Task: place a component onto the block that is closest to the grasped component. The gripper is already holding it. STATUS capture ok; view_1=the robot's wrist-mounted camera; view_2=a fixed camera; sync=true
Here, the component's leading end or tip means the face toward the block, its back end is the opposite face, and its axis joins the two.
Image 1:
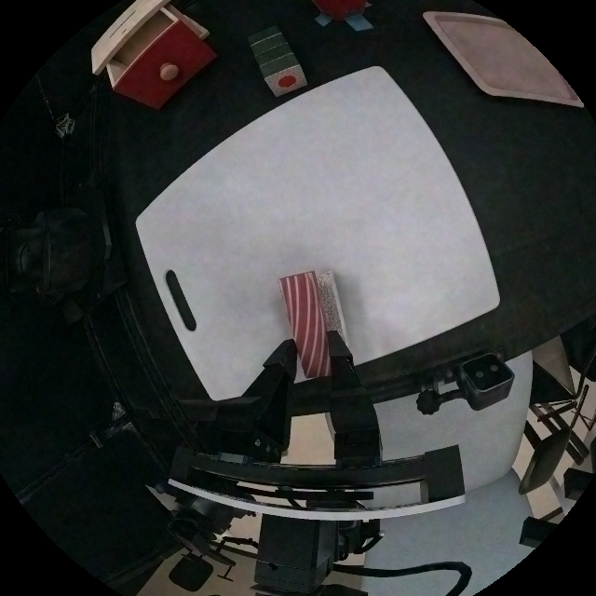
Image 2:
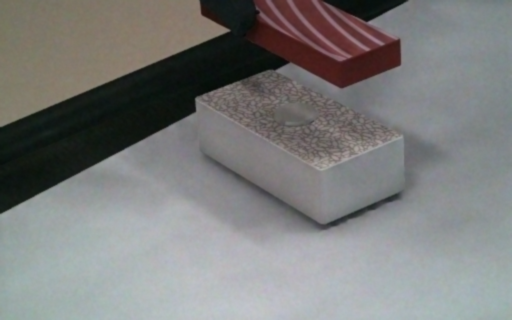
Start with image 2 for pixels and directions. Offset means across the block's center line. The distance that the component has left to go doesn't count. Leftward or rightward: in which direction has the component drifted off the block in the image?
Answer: Rightward
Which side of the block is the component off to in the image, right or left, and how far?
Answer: Right, 1.8 mm
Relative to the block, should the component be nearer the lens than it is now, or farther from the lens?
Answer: Farther
